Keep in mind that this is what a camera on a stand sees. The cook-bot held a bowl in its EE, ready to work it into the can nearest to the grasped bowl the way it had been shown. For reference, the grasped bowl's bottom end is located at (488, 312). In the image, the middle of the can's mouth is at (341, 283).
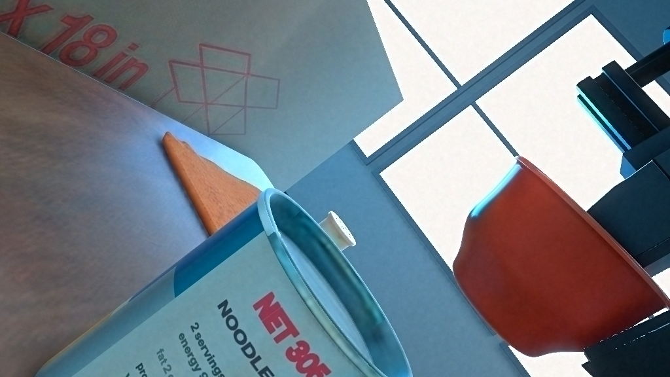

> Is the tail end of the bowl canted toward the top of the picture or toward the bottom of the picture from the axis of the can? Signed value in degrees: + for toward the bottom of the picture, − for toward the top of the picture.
-5
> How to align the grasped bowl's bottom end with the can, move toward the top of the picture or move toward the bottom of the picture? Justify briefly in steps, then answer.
Leading end at (488, 312), can at (341, 283)
Gap along the axis ≈ 26.5 mm
Pushed straight in, it lands at (401, 373)
Its miss has a component of 108.4 px toward the bottom of the picture
Scale that way ≈ 3.97 px/mm
Offset = 108.4 / 3.97 = 27.3 mm
=> up
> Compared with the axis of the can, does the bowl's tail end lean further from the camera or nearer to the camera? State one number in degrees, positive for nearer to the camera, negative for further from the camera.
8
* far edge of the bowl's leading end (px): (491, 302)
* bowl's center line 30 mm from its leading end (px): (584, 231)
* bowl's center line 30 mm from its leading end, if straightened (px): (590, 240)
